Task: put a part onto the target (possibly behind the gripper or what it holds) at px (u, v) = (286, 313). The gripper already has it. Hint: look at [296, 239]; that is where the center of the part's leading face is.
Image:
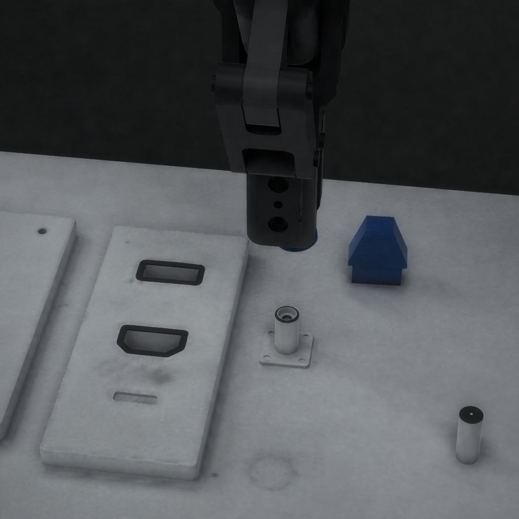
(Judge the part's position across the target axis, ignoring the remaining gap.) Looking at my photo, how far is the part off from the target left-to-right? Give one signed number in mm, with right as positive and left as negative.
+2.6 mm

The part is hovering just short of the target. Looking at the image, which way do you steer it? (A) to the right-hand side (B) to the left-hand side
B

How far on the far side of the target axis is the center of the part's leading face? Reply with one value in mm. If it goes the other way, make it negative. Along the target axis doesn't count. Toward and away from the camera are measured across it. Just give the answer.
8.1

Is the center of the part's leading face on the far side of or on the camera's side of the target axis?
Far side

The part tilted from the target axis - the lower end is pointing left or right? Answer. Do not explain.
Right

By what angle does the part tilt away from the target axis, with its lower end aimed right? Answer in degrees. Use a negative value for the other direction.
8

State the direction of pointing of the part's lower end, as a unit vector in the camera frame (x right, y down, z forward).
[0.12, 0.77, 0.62]

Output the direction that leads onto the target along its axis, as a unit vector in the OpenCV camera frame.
[-0.01, 0.77, 0.64]

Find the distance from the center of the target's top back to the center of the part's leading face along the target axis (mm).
25.9 mm

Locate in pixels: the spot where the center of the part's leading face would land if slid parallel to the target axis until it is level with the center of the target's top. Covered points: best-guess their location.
[294, 298]

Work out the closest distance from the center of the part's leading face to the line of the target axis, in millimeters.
8.5 mm
